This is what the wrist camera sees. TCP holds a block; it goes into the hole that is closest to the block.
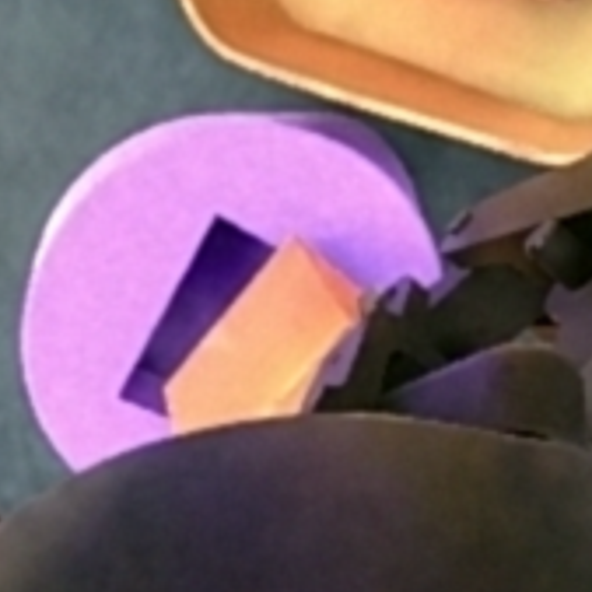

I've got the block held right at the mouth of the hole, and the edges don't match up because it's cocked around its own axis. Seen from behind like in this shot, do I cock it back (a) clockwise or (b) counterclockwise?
b

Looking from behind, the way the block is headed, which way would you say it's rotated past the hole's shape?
Clockwise.

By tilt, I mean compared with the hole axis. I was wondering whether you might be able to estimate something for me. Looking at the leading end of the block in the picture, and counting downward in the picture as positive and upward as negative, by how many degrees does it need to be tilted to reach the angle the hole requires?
+5°

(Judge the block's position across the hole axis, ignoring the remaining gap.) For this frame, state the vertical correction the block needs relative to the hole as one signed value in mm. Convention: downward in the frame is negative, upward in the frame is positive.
+2.1 mm

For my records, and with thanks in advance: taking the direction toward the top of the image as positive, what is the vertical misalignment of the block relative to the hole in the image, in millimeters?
-2.1 mm

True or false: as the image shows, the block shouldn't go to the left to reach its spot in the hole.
False

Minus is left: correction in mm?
-11.1 mm

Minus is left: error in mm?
11.1 mm
